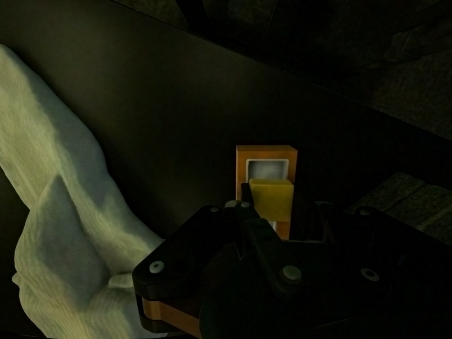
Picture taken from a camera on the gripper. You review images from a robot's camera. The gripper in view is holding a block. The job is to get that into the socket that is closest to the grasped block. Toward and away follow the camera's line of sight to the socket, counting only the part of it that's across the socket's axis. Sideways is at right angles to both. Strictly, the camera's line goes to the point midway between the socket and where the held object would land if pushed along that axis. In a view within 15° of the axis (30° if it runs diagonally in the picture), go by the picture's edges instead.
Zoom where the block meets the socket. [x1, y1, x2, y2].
[220, 120, 320, 220]
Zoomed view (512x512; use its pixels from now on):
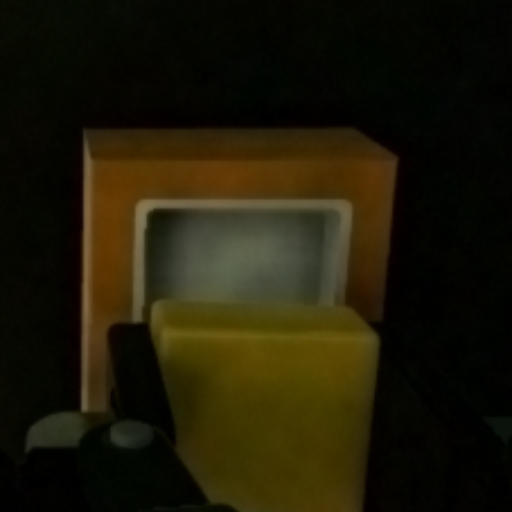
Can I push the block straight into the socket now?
Not yet. Tilt the block's back end 4.2 degrees to the far side, pivoting on its leading end. Move the block 5.8 mm right and 8.1 mm to the near side. Then guide it straight in.
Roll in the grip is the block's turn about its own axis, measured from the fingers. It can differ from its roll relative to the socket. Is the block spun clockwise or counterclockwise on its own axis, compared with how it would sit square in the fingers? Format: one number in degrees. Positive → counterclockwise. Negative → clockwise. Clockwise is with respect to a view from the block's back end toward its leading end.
-0.6
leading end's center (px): [245, 390]
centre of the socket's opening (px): [238, 296]
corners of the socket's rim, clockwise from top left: [146, 209], [341, 209], [327, 379], [141, 379]
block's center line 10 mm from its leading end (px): [256, 413]
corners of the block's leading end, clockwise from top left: [151, 297], [353, 304], [336, 480], [141, 473]
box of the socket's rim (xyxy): [141, 209, 341, 379]
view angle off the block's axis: 22.4 degrees
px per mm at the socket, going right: 5.8
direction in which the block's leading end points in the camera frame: [0.02, -0.22, 0.97]
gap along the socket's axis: 17.7 mm
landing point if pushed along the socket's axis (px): [227, 349]
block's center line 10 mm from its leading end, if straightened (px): [257, 418]
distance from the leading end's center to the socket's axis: 10.0 mm
